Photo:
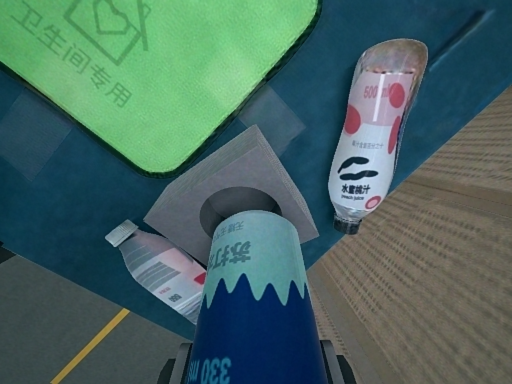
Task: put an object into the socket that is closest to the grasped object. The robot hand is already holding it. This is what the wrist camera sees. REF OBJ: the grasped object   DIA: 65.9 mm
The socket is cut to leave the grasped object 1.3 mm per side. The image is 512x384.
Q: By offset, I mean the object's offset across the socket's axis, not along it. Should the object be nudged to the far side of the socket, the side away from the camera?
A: No

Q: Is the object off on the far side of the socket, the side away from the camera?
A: Yes

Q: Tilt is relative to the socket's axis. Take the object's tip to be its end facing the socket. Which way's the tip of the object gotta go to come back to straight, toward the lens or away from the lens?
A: Away

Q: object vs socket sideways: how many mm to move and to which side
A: 12.0 mm, left
